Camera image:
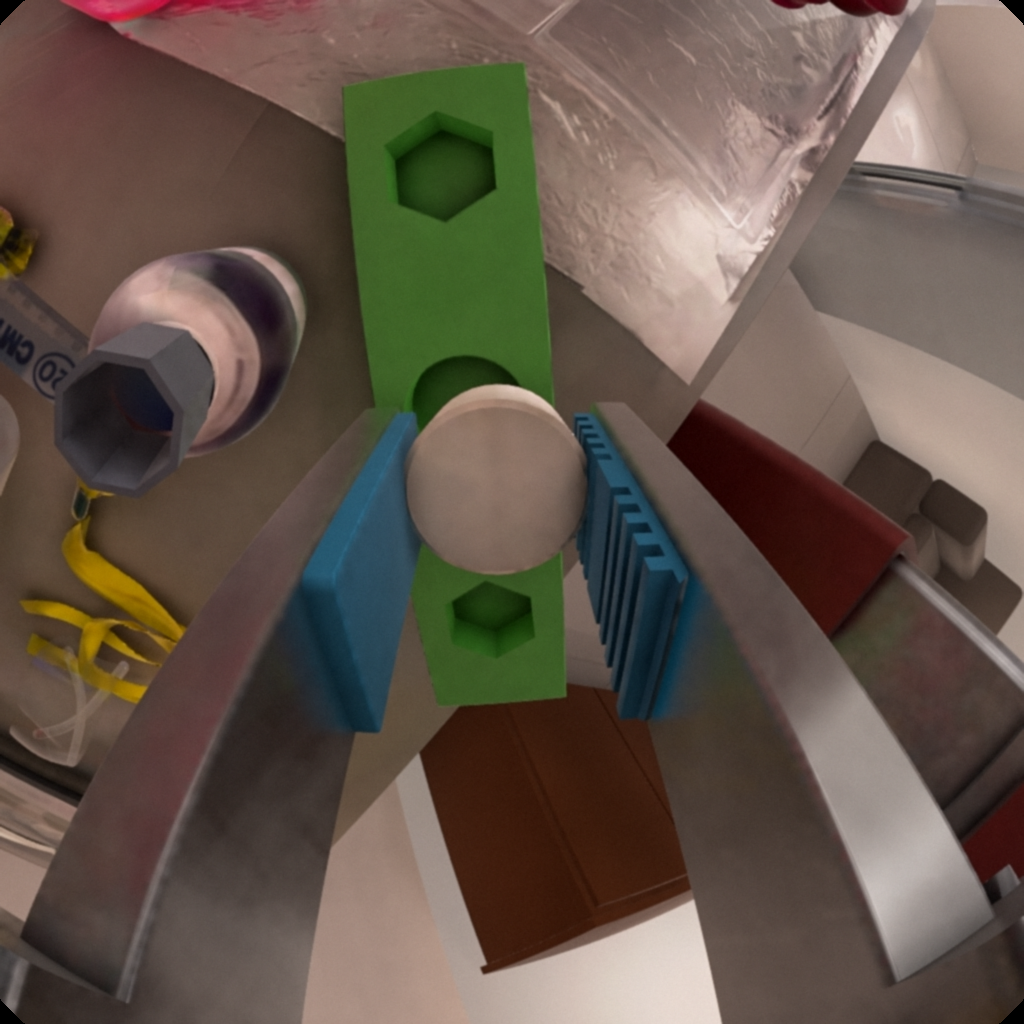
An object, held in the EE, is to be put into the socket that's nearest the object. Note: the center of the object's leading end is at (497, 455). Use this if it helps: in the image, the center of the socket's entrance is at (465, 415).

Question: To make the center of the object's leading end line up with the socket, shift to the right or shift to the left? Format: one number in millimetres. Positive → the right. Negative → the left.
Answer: -7.7
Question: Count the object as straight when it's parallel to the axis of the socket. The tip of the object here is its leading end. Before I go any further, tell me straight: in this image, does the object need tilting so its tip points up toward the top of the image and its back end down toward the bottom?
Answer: Yes
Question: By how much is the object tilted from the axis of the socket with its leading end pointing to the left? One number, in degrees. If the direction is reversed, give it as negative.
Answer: -1
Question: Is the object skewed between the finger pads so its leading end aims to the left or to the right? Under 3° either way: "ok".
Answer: ok
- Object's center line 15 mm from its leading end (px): (496, 477)
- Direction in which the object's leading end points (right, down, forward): [-0.02, -0.34, 0.94]
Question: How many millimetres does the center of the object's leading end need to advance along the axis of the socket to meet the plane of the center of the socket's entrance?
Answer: Hard to tell when looking along the axis: probably 23 to 36 mm. A look from the side would help.
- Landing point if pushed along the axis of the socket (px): (496, 416)
